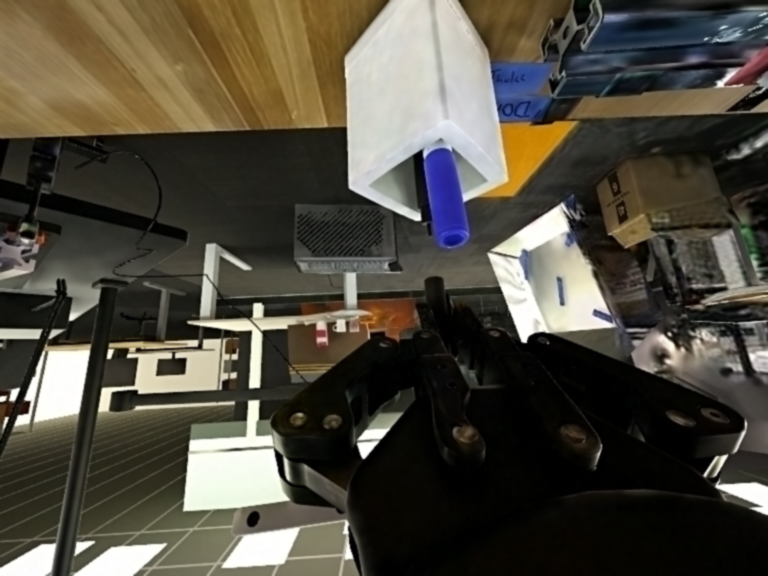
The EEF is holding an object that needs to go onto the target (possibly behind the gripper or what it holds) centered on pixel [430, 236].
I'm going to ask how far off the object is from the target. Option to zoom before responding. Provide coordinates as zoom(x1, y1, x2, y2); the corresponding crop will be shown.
zoom(370, 230, 500, 360)
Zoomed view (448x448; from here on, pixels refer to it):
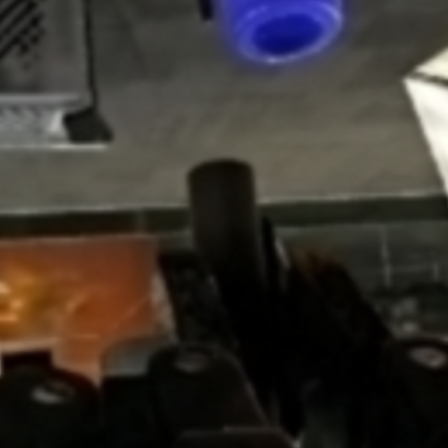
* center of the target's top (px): (206, 21)
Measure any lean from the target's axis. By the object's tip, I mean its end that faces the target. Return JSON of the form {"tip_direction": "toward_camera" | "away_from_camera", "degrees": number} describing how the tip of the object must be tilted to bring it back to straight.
{"tip_direction": "toward_camera", "degrees": 10}
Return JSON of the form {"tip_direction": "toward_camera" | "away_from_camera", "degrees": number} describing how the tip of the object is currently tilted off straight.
{"tip_direction": "away_from_camera", "degrees": 10}
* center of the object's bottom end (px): (220, 172)
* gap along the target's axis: 30.1 mm
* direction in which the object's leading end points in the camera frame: [-0.02, -0.92, 0.39]
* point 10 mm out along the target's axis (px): (211, 70)
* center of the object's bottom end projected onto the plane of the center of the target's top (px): (206, 21)
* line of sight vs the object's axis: 66°
